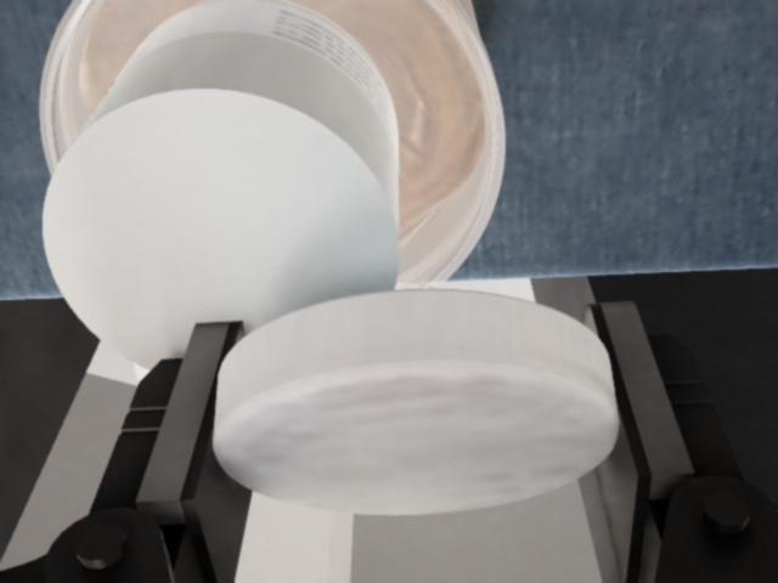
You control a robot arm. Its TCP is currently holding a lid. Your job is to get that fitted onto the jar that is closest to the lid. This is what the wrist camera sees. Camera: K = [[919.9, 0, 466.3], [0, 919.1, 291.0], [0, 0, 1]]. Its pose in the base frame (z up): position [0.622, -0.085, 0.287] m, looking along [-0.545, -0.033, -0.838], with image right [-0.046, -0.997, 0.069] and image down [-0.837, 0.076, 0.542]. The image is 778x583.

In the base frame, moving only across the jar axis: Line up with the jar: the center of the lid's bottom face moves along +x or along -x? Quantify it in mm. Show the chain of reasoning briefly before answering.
Move right ≈ -27.7 mm, along [-0.22, -0.97, 0.00]
Move farther from the camera ≈ -8.2 mm, along [-0.97, 0.22, 0.00]
x: -27.7 × -0.22 + -8.2 × -0.97 = 14.0 mm
Final answer: 14.0 mm +x

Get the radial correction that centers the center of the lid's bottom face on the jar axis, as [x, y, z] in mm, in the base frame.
[14.2, 25.2, 0.0]

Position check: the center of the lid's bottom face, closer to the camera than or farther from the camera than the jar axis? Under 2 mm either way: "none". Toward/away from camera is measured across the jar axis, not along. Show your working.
Leading end at (416, 384), jar at (225, 255)
Gap along the axis ≈ 14.0 mm
Pushed straight on, it lands at (414, 325)
Its miss has a component of 48.1 px farther from the camera
Scale that way ≈ 5.85 px/mm
Offset = 48.1 / 5.85 = 8.2 mm
Final answer: farther

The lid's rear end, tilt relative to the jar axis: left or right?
right

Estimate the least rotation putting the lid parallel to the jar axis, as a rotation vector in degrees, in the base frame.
[1, 27, 0]

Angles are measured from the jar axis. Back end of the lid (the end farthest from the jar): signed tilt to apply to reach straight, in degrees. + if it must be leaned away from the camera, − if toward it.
-27°

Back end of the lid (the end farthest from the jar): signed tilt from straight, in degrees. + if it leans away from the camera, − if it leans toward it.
27°

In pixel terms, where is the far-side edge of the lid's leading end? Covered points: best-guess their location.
(386, 452)

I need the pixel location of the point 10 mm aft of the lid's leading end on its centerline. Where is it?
(419, 454)
